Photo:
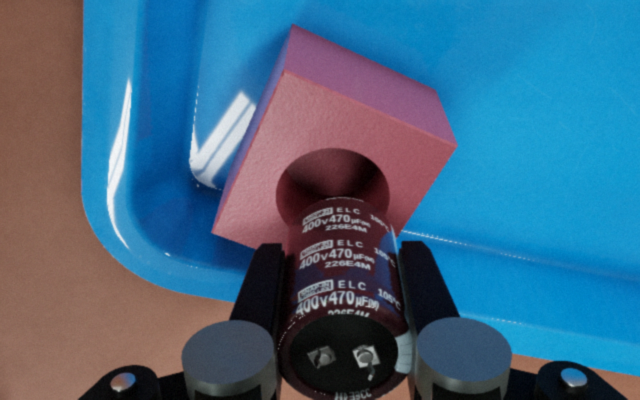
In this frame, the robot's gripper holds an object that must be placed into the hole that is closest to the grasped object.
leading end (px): [341, 242]
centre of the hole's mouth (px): [332, 198]
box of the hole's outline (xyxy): [275, 148, 389, 244]
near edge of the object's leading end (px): [340, 195]
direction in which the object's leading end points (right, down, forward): [0.02, -0.48, 0.88]
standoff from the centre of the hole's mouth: 4 mm
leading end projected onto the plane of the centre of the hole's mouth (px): [340, 235]
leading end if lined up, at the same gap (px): [332, 205]
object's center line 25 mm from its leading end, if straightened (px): [342, 301]
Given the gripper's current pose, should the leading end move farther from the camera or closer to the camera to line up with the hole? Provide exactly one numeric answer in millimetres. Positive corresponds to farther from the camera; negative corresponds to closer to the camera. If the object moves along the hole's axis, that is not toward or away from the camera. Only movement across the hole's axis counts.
-13
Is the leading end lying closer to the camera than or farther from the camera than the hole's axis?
farther
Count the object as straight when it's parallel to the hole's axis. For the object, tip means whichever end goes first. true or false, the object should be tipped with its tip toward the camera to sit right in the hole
true
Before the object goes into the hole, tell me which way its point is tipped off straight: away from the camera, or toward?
Away
